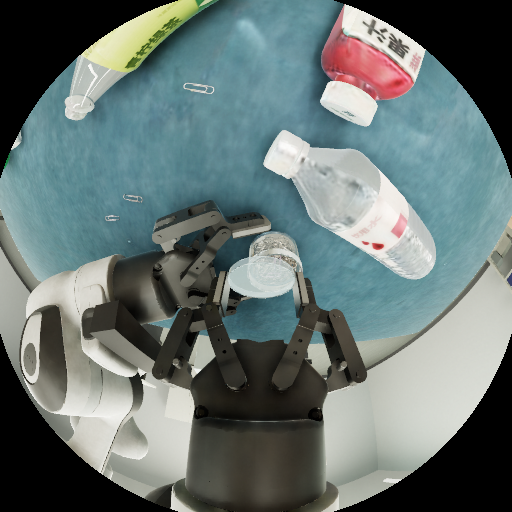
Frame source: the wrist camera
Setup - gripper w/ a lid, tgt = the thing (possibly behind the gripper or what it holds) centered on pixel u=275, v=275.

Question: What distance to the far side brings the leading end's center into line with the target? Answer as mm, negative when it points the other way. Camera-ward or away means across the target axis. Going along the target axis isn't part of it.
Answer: 12.0

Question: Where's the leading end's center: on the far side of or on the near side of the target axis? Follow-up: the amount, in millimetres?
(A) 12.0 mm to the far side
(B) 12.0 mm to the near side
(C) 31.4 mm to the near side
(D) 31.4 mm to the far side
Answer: B

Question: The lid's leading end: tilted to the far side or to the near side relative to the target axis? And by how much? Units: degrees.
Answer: near side, 10 degrees

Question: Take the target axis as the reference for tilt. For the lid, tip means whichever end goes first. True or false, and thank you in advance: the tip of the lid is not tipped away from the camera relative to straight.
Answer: True
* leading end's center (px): x=261, y=276
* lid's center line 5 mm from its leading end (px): x=261, y=281
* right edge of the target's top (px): x=302, y=274
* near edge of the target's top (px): x=275, y=253
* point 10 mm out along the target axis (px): x=275, y=282
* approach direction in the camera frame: [0.02, -0.65, 0.76]
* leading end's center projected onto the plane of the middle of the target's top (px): x=261, y=267
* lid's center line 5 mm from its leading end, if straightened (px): x=261, y=280
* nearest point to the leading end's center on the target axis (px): x=275, y=284
